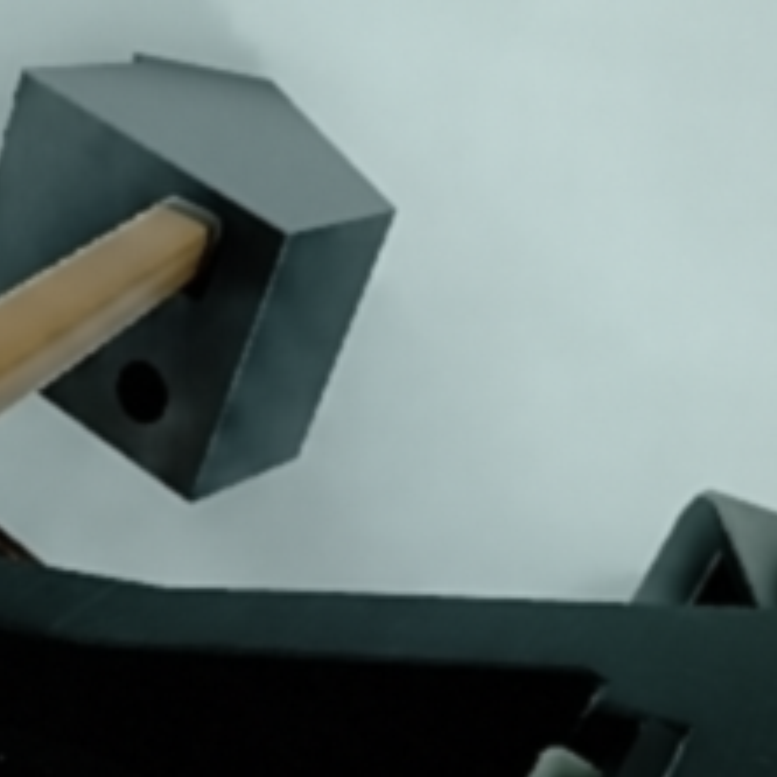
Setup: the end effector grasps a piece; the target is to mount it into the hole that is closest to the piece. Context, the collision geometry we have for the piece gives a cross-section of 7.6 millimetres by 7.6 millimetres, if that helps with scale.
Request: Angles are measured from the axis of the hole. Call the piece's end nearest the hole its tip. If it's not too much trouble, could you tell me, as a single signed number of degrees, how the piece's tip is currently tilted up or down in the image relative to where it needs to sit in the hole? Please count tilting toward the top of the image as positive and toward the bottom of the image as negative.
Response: +9.9°
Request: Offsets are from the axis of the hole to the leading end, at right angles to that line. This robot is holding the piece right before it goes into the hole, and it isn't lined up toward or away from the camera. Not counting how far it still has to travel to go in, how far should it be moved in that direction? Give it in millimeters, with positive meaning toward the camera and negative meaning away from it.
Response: -2.4 mm
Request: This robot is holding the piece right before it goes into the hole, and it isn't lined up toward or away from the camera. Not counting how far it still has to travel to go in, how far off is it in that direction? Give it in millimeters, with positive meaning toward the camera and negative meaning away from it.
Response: +2.4 mm
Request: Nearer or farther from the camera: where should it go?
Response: farther
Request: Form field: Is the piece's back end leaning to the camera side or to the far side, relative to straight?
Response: The back end leans 12.9° to the camera side.
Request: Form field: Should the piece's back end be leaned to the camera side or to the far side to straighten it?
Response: The back end should be leaned 12.9° to the far side.
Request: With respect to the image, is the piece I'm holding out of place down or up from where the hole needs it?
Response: up
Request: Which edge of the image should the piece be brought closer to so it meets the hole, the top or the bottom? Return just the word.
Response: bottom
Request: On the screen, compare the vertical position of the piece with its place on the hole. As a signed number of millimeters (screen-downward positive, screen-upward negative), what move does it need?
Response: +3.2 mm
